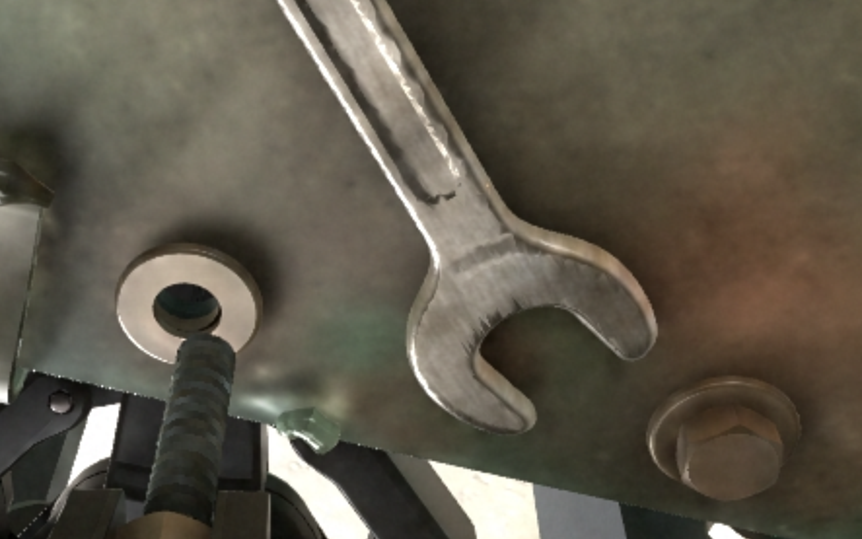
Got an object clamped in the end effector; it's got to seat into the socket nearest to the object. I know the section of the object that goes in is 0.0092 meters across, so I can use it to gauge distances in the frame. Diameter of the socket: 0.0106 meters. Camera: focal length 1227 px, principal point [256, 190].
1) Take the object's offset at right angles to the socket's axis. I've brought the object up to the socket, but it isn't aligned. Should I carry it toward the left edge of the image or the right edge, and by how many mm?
The left edge, 4.4 mm
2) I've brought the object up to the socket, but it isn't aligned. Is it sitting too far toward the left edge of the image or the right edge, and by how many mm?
The right edge, 4.4 mm
